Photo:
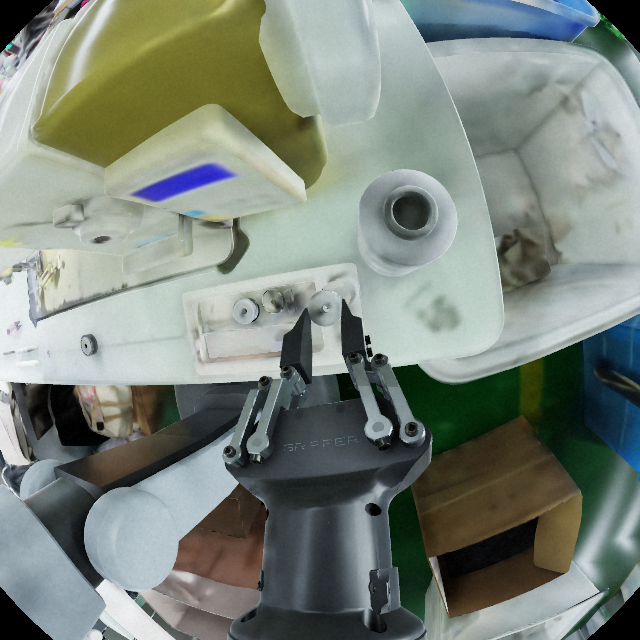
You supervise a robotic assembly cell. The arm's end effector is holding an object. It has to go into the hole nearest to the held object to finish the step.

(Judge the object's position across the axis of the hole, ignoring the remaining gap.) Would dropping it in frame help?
No
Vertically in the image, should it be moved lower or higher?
Higher
